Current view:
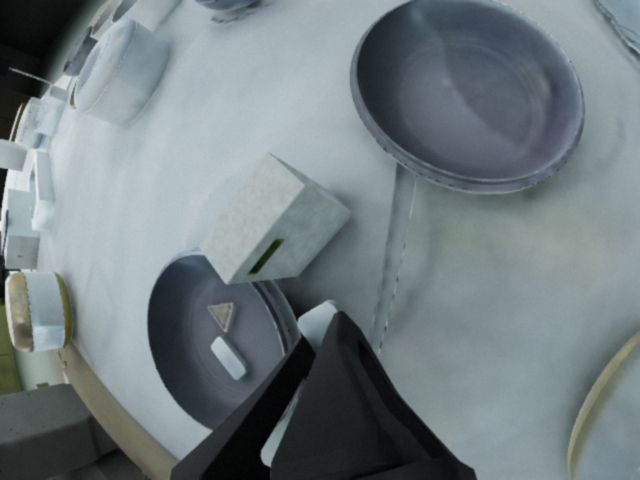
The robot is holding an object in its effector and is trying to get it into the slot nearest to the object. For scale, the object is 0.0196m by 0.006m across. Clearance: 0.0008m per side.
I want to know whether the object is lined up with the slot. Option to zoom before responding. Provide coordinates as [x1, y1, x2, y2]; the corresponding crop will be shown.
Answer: [210, 190, 370, 350]
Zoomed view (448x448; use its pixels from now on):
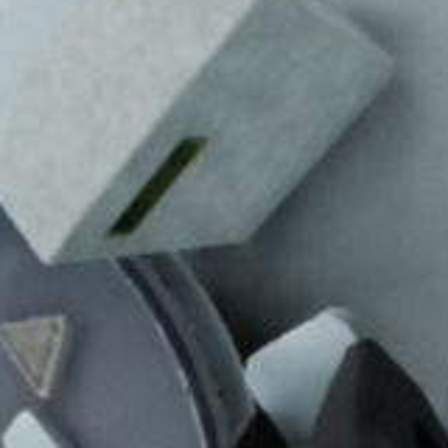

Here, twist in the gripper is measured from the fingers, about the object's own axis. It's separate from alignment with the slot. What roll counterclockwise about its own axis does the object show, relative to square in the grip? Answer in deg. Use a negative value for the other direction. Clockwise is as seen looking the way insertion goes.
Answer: +1

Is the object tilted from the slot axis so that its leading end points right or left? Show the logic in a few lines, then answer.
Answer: Leading end at (290, 332)
10 mm back along its center line: (325, 388)
If it were straight, that would be at (335, 381)
The difference has a component of 12.2 px left
At about 6.68 px/mm, that's 12.2 / 6.68 = 1.8 mm
Its tail end leans asin(1.8 / 10) = 10° that way, so its leading end points right
So: Right

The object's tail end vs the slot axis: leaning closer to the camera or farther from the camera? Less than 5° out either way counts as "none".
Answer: Farther

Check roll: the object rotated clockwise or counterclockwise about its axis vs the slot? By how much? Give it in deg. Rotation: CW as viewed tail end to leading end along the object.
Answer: 1° counterclockwise

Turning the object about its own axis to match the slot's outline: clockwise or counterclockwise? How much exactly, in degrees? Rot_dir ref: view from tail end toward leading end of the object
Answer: 1° clockwise

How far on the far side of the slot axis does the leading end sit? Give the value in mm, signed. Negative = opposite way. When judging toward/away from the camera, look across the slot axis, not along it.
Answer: -4.7

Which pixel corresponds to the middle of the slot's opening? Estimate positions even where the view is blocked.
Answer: (155, 188)

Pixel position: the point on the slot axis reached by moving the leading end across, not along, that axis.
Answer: (289, 338)

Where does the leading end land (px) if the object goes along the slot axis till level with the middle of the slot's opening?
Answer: (151, 177)
